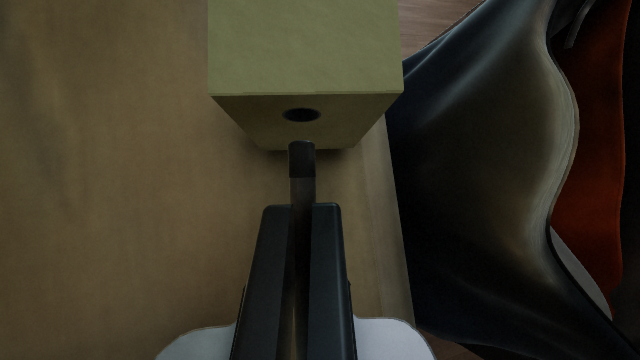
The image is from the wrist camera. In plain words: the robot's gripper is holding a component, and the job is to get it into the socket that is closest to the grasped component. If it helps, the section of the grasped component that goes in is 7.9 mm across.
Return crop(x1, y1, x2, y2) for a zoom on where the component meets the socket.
crop(200, 60, 410, 270)
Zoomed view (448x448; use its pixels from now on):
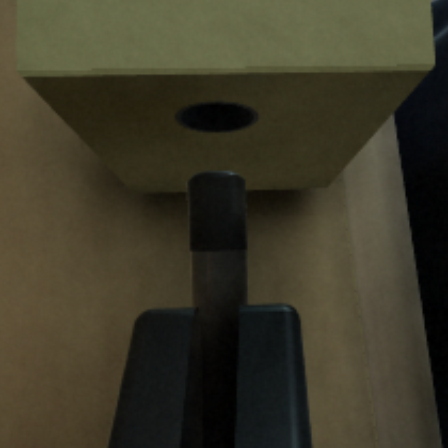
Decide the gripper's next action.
Swing the component's tail end 8 deg towards the camera, pivoting on its leading end. Shift the component 3.2 mm away from the camera. Then guide it straight in.
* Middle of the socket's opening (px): (217, 118)
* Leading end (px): (216, 173)
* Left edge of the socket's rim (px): (179, 118)
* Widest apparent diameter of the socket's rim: 74 px
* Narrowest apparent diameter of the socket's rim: 28 px
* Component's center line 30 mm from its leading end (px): (223, 390)
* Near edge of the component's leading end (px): (215, 169)
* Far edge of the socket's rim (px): (217, 131)
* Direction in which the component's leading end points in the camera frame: [-0.03, -1.00, -0.05]
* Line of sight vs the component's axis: 83 deg
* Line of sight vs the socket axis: 69 deg
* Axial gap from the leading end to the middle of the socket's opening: 9.0 mm
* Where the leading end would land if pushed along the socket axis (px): (213, 109)
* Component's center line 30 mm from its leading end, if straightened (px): (223, 399)
